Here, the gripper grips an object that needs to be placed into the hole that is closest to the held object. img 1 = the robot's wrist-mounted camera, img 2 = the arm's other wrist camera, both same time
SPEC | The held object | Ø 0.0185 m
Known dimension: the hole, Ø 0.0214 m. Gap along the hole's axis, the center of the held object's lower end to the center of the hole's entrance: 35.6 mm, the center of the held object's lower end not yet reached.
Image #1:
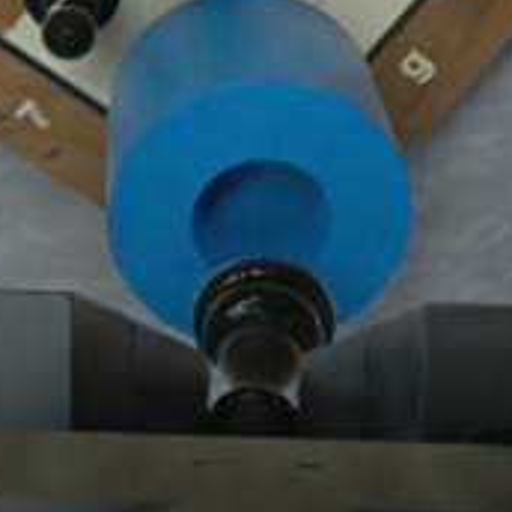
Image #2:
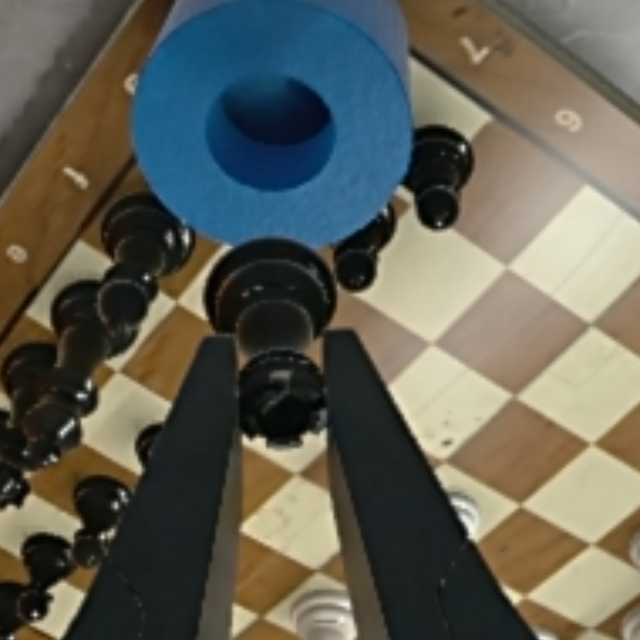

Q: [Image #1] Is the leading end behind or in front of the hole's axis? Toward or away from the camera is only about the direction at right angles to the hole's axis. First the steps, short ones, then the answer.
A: Image #1: leading end at x=264, y=313, hole at x=261, y=222
Image #2: leading end at x=269, y=291, hole at x=270, y=134
Let g be the gap along the axis, d the offset away from image #1's camera, and s the offset to the right in image #1
s ≈ -1.7 mm
In image #1 it looks 11.5 mm out along the axis: 0.5 g + 0.87 d + 0.01 s = 11.5
In image #2 it looks 21.3 mm out along the axis: 0.45 g - 0.83 d + 0.34 s = 21.3
Solving: g = 35.5 mm, d = -7.1 mm
=> in front
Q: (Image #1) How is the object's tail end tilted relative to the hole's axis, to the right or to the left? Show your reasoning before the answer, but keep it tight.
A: Leading end at x=264, y=313
20 mm back along its center line: x=254, y=411
If it were straight, that would be at x=279, y=406
The difference has a component of 25.5 px to the left
At about 8.55 px/mm, that's 25.5 / 8.55 = 3.0 mm
Its tail end leans asin(3.0 / 20) = 9° that way, so its leading end points to the right
=> left
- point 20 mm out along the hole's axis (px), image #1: x=273, y=293
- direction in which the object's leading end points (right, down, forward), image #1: [0.07, -0.49, 0.87]
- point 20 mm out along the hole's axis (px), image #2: x=258, y=193
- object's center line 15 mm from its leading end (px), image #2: x=276, y=352
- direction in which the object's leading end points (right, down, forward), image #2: [-0.06, -0.35, 0.93]
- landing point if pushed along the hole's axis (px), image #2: x=289, y=170
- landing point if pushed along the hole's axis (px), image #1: x=243, y=183
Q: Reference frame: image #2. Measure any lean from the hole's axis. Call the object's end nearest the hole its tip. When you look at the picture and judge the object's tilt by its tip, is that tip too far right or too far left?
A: The tip is too far left.
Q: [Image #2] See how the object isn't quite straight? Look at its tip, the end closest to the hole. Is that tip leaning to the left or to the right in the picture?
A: Left
